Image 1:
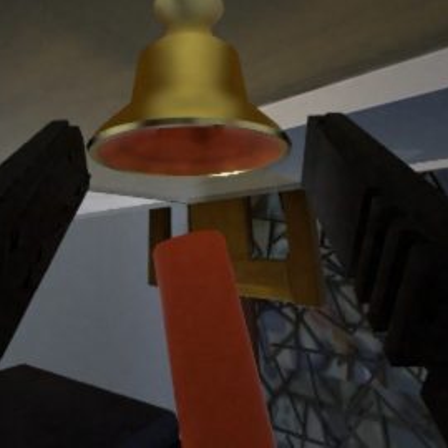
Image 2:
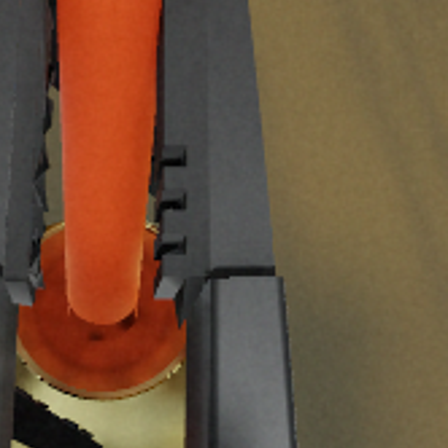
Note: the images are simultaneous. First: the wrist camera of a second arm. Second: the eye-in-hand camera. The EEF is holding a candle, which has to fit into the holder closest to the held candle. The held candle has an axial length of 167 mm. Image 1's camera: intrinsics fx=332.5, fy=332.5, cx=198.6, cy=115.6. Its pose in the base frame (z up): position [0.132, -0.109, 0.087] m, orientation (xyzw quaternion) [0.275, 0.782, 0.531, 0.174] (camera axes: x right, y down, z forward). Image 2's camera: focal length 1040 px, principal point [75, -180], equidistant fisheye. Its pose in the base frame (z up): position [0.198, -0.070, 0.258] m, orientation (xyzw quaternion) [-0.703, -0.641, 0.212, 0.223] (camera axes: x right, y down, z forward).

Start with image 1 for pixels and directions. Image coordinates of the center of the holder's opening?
[190, 158]
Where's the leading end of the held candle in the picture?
[187, 239]
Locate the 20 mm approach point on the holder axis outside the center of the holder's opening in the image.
[191, 284]
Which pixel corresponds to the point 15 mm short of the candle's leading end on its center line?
[209, 349]
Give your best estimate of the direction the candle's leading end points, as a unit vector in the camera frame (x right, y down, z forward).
[-0.22, -0.85, 0.48]
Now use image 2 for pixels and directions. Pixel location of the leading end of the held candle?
[102, 295]
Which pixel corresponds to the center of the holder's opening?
[103, 304]
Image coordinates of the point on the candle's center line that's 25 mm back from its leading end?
[104, 228]
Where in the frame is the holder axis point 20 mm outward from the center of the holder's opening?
[105, 285]
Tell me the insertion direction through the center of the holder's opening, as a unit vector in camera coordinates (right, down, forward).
[0.01, 0.58, 0.81]
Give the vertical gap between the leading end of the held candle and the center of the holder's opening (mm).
14
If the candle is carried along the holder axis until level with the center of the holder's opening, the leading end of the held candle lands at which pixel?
[101, 307]
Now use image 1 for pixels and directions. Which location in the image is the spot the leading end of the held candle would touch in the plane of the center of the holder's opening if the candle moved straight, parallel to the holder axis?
[187, 158]
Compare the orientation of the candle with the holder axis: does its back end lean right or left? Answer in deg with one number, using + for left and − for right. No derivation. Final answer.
-11
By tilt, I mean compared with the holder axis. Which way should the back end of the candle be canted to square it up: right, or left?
It should be canted left.
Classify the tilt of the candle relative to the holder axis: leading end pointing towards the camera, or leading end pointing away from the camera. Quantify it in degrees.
8° away
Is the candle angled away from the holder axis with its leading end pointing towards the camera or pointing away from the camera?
away
